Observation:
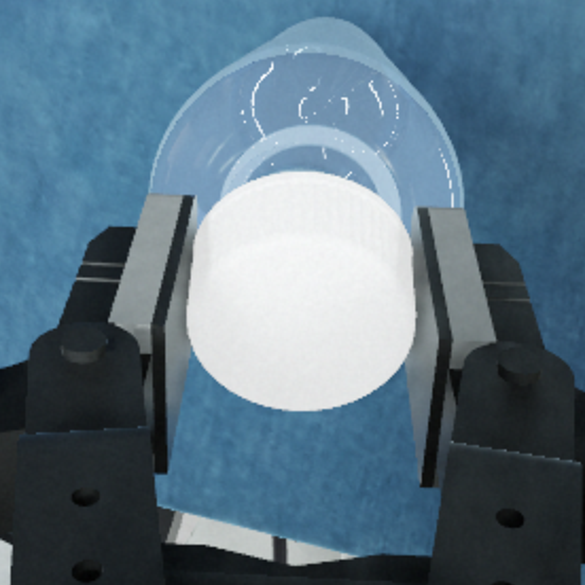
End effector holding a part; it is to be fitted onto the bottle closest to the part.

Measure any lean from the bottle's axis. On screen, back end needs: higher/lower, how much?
Higher, 23.7°
